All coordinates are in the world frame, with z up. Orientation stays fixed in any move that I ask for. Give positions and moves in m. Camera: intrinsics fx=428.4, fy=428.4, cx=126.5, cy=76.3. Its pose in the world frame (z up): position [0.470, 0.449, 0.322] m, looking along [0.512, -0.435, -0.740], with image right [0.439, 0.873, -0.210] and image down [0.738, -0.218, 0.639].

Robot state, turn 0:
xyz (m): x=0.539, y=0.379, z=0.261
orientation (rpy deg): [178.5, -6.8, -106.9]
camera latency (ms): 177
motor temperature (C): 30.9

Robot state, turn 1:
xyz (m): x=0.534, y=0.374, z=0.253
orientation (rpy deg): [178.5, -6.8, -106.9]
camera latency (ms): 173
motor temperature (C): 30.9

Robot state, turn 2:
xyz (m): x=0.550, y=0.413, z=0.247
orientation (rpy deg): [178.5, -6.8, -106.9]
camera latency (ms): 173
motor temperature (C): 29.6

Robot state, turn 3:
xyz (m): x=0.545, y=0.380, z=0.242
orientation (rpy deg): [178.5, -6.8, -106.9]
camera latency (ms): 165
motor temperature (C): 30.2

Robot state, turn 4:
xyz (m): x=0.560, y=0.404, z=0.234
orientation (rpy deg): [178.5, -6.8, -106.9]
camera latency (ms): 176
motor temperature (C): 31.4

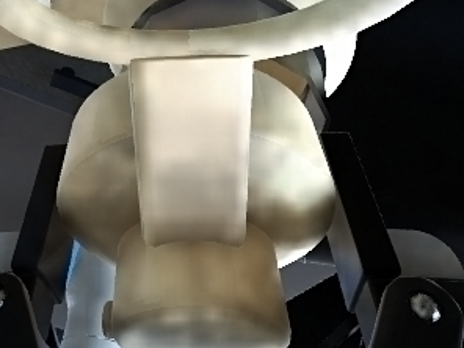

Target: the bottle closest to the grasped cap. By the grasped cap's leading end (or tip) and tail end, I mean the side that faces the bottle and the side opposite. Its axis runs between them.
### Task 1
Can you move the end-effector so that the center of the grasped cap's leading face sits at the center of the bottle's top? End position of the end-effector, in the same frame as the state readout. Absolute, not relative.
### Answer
x=0.559, y=0.412, z=0.228

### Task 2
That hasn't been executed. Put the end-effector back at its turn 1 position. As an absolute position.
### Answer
x=0.534, y=0.374, z=0.253
